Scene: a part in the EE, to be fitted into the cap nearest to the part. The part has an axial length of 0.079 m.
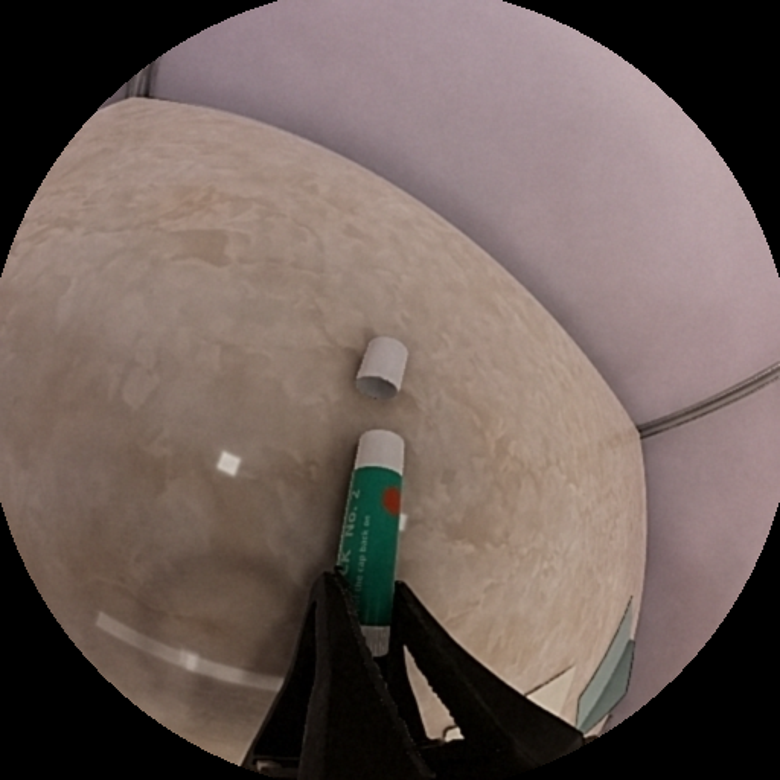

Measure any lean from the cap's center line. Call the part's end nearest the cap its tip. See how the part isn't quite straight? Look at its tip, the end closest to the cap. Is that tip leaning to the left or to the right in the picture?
Left
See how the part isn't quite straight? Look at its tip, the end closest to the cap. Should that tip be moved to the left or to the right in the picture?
Right
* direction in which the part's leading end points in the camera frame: [0.09, -0.73, 0.67]
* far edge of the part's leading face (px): [379, 452]
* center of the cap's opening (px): [376, 388]
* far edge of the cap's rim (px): [374, 397]
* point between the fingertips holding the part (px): [360, 588]
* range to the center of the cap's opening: 12.1 cm
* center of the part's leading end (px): [382, 441]
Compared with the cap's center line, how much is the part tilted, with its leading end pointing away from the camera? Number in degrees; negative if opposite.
+13
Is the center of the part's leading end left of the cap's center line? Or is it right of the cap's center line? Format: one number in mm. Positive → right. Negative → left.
+8
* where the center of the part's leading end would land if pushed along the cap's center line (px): [394, 395]
